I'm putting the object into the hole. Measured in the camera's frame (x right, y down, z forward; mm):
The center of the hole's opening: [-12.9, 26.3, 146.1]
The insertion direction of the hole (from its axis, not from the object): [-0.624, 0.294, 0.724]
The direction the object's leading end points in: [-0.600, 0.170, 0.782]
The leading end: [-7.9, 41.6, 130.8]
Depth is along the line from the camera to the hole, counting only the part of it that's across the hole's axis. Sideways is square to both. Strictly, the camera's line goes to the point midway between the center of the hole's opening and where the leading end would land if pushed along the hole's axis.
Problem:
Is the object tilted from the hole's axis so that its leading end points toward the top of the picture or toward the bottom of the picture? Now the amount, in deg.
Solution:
Up, 7.3°
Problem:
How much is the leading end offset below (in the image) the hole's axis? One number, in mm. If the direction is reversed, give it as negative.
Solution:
+19.0
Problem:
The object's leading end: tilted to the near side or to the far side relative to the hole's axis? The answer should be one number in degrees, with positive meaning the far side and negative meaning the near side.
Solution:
+3.3
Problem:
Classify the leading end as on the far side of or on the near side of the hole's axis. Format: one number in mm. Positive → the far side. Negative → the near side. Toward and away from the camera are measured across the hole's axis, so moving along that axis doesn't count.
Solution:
-6.3
